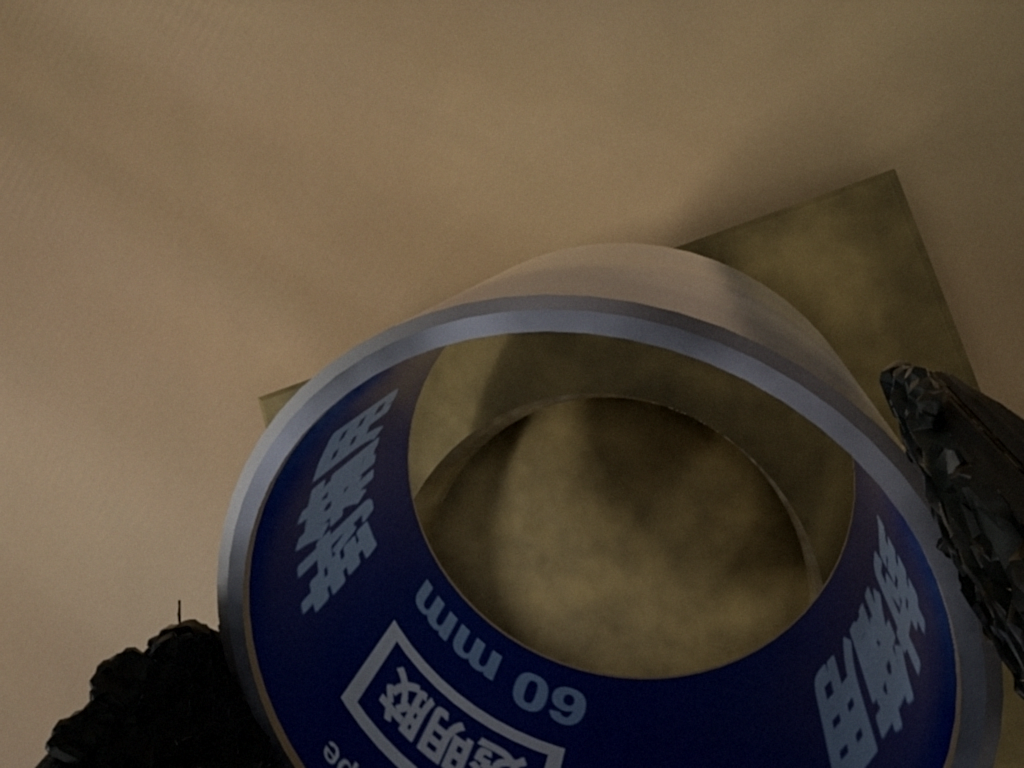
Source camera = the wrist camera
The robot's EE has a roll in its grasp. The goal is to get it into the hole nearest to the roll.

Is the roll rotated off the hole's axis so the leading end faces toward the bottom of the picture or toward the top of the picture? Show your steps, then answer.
Leading end at (615, 486)
50 mm back along its center line: (565, 664)
If it were straight, that would be at (567, 524)
The difference has a component of 145.7 px toward the bottom of the picture
At about 9.24 px/mm, that's 145.7 / 9.24 = 15.8 mm
Its rear end leans asin(15.8 / 50) = 18° that way, so its leading end points toward the top of the picture
Answer: Up

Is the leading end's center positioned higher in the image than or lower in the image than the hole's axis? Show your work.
Leading end at (615, 486), hole at (592, 612)
Gap along the axis ≈ 13.8 mm
Pushed straight in, it lands at (623, 480)
Its miss has a component of 134.1 px toward the top of the picture
Scale that way ≈ 5.26 px/mm
Offset = 134.1 / 5.26 = 25.5 mm
Answer: Higher

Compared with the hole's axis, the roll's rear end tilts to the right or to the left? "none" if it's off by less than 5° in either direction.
none

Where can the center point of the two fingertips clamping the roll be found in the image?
(505, 548)

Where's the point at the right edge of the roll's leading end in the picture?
(877, 492)

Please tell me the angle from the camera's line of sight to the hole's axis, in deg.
16

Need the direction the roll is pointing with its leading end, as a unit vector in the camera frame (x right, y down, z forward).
[0.24, -0.27, 0.93]

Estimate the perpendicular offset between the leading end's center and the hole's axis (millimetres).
26.2
